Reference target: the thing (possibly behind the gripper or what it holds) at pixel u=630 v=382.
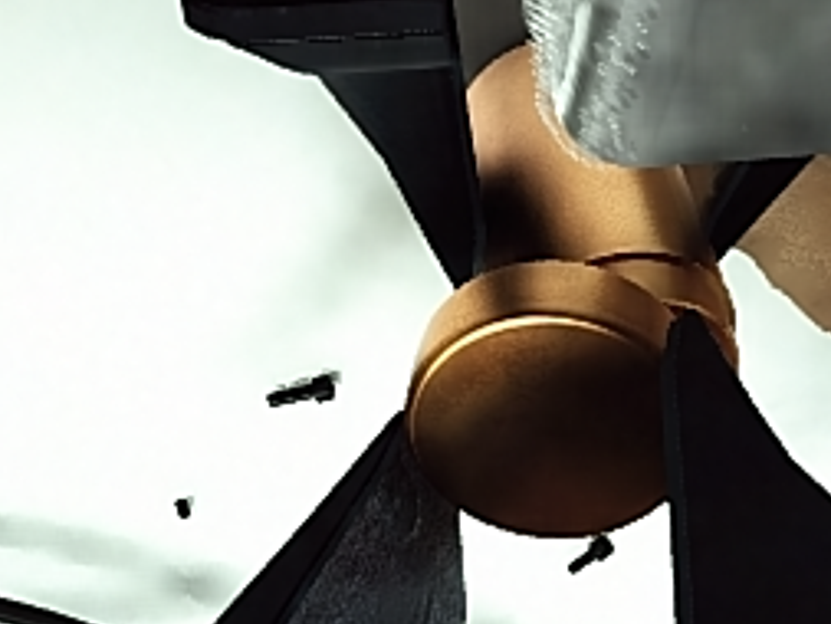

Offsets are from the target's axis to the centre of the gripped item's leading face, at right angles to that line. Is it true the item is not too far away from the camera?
Yes
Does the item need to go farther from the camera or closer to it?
Farther from the camera, by 20 mm.
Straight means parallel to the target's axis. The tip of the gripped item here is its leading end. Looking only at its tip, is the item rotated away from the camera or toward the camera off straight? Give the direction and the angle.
Away from the camera, 11°
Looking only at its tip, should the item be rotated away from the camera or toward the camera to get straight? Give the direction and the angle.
Toward the camera, 11°
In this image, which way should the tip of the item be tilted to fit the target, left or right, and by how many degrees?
Left, 11 degrees
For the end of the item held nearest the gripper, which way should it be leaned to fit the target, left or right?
right
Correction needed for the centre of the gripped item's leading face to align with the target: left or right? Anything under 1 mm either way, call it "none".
Right
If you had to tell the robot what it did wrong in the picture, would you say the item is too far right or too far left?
I'd say it's too far left.
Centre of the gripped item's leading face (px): (555, 380)
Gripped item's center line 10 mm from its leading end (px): (550, 433)
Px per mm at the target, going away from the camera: 5.0
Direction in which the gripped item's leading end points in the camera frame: [0.08, -0.60, 0.80]
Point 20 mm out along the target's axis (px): (663, 495)
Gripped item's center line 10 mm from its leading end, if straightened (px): (571, 442)
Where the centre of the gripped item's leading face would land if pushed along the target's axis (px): (535, 295)
